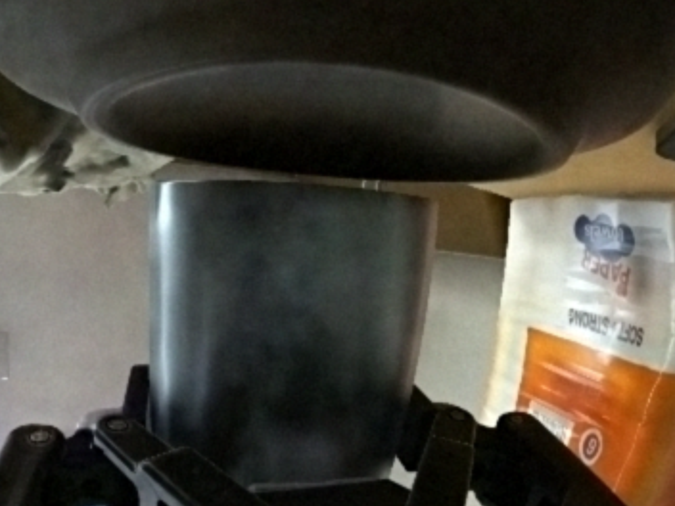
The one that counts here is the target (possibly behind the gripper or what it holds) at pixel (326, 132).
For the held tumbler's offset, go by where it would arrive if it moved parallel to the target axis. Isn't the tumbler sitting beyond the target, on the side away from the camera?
Yes
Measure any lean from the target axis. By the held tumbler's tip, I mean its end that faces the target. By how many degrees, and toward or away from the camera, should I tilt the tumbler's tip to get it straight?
4.7 degrees, away from the camera.
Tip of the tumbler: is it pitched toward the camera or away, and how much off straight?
Toward, 4.7°
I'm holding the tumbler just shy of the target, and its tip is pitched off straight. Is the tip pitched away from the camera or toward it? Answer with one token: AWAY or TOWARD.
TOWARD
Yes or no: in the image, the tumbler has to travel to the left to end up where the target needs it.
No
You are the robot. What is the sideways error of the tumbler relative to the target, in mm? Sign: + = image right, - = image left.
-7.2 mm
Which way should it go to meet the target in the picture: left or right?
Right
